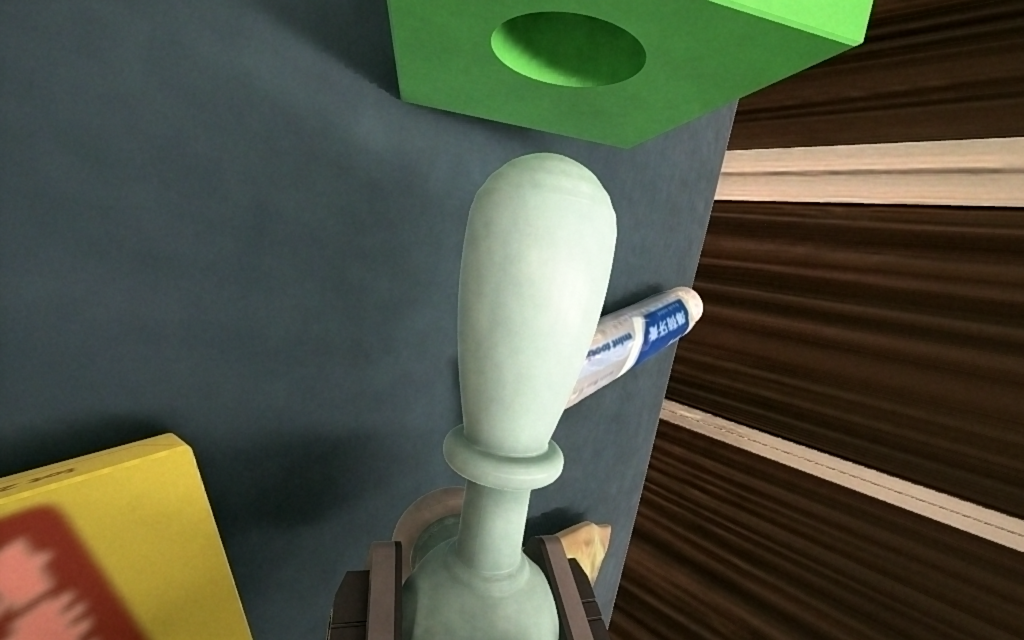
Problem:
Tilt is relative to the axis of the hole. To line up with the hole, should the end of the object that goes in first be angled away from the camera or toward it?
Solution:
toward
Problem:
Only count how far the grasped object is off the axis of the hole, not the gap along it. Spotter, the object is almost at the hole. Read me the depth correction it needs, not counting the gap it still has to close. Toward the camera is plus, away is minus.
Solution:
-4.8 mm
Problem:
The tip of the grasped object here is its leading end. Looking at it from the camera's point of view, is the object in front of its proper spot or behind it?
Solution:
front
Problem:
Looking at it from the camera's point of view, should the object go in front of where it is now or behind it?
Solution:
behind
